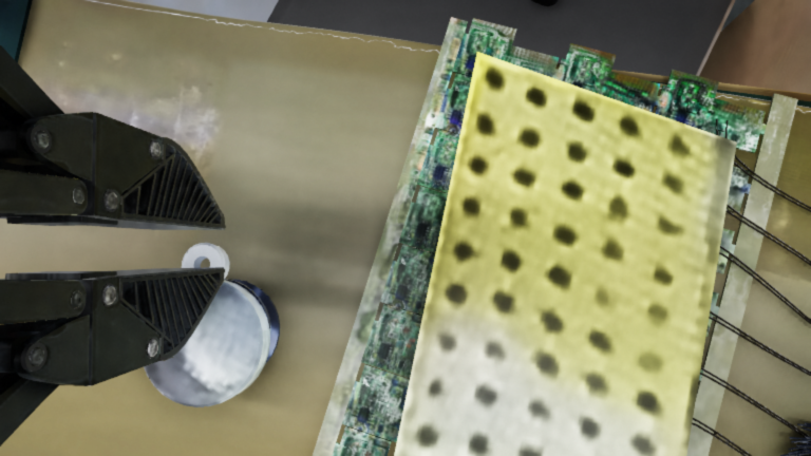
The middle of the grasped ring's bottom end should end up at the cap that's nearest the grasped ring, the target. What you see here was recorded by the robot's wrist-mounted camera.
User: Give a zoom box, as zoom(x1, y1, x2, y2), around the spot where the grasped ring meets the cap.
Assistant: zoom(0, 26, 430, 456)
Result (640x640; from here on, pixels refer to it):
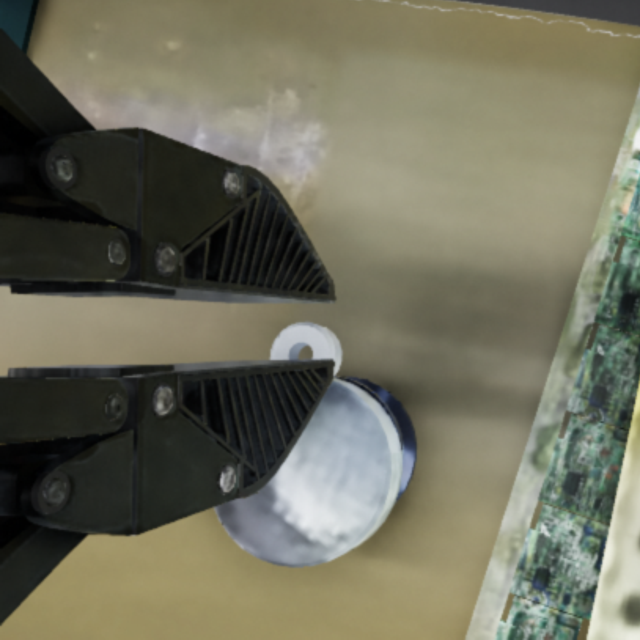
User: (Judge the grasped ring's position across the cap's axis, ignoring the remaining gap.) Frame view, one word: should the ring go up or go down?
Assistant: down
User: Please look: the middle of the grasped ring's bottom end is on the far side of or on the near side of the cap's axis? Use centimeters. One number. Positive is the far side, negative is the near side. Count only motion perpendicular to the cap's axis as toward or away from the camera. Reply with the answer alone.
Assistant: -0.58
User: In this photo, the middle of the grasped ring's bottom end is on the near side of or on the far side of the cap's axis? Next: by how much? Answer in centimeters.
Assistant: 0.58 cm to the near side
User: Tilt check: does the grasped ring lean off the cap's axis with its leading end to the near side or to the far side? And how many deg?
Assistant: 0°
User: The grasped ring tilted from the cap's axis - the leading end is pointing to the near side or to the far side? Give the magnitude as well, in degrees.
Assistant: 0°
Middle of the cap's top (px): (297, 470)
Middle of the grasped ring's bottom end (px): (309, 356)
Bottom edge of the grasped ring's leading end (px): (309, 390)
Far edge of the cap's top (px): (205, 475)
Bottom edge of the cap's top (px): (298, 568)
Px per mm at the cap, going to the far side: 4.0
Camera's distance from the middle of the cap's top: 21.5 cm
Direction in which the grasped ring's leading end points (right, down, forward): [0.08, 0.17, 0.98]
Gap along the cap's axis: 0.47 cm
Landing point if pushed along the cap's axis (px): (318, 357)
